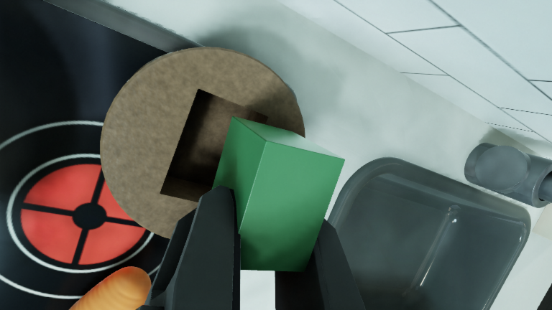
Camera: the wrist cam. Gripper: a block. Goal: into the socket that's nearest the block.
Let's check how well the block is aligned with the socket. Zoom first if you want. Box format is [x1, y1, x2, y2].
[80, 20, 370, 310]
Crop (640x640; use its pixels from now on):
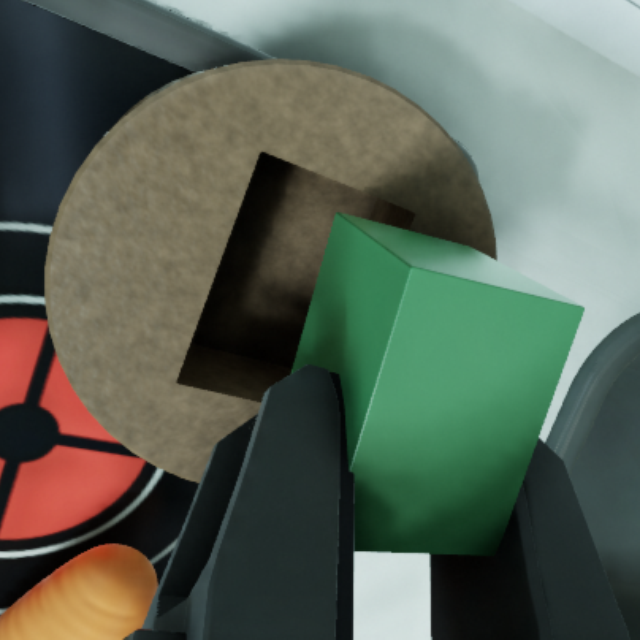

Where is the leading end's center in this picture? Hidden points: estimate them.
(375, 332)

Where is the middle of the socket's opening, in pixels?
(299, 295)

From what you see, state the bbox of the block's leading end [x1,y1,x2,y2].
[277, 211, 471, 436]

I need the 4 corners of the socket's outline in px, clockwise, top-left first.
(260, 150), (416, 213), (332, 418), (175, 383)

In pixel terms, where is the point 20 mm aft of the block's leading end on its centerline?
(414, 376)

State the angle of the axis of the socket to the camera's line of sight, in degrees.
20

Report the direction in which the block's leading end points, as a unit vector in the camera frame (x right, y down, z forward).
[-0.37, -0.29, 0.88]

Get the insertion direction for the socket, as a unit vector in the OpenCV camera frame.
[-0.37, -0.29, 0.88]

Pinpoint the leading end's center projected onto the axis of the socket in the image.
(302, 298)

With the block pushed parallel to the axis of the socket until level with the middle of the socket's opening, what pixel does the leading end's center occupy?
(372, 328)

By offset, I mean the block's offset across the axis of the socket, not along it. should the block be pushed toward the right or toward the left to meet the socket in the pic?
toward the left

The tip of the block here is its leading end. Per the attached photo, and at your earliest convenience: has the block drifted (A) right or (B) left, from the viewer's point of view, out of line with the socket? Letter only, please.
A

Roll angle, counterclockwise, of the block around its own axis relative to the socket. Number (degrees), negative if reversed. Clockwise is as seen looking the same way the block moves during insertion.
+6

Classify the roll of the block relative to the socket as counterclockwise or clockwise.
counterclockwise

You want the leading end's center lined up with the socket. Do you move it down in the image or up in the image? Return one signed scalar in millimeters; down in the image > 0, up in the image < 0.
-8

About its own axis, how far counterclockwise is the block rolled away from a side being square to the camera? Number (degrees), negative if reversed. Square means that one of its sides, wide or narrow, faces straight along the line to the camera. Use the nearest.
+35

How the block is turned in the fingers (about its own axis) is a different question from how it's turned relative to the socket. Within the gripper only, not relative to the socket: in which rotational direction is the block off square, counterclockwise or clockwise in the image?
Counterclockwise

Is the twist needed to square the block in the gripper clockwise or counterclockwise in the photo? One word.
clockwise
